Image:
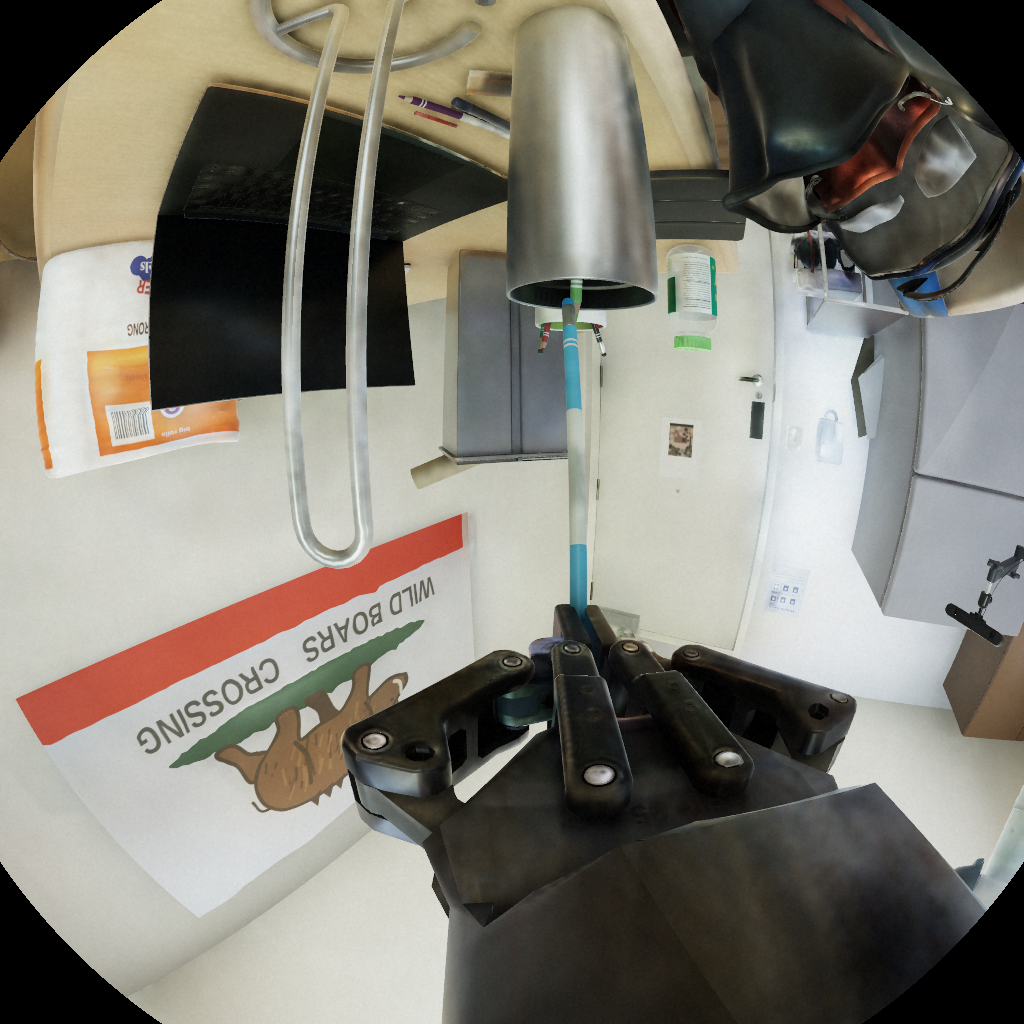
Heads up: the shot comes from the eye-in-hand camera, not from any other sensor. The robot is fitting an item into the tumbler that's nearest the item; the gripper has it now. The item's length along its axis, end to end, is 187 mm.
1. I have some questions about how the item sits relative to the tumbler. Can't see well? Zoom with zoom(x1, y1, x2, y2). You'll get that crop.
zoom(450, 90, 780, 420)
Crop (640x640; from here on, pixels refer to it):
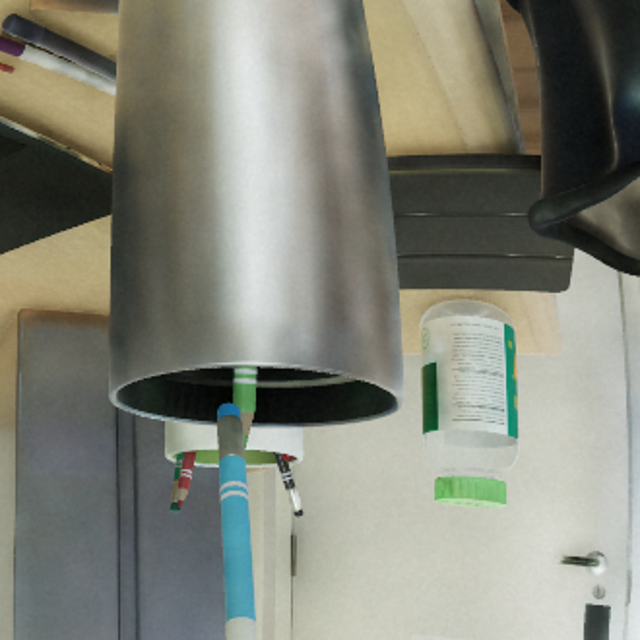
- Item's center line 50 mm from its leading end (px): (237, 558)
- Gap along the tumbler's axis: 2.2 mm
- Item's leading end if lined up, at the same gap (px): (256, 409)
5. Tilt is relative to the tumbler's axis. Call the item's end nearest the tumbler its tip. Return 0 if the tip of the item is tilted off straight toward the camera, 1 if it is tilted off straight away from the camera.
1
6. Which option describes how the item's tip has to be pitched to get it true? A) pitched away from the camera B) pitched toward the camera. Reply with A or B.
B
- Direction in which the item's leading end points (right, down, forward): [0.02, -0.96, 0.27]
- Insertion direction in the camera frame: [0.00, -0.96, -0.28]
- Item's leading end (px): (228, 408)
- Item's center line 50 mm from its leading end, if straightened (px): (227, 589)
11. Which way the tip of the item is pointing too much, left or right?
It points too much to the left.
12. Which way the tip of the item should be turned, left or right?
It should be turned to the right.
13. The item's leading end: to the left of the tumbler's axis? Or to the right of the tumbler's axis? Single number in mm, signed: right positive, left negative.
-7.5
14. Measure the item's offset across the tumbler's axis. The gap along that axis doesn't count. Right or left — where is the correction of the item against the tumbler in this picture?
Right
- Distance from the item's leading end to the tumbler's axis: 7.5 mm
